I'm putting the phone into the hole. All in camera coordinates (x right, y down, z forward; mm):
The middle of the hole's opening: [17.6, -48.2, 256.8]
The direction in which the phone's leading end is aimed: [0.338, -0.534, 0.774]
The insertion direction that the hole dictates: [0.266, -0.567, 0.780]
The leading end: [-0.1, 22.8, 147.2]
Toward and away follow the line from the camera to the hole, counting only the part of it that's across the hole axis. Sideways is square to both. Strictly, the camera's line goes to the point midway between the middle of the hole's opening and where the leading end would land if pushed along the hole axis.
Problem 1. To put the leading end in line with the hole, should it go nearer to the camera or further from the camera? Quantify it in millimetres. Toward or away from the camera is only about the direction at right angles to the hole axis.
12.3 mm further
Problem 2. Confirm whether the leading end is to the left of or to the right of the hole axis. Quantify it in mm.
14.4 mm right
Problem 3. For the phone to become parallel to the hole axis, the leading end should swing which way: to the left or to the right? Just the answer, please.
Left
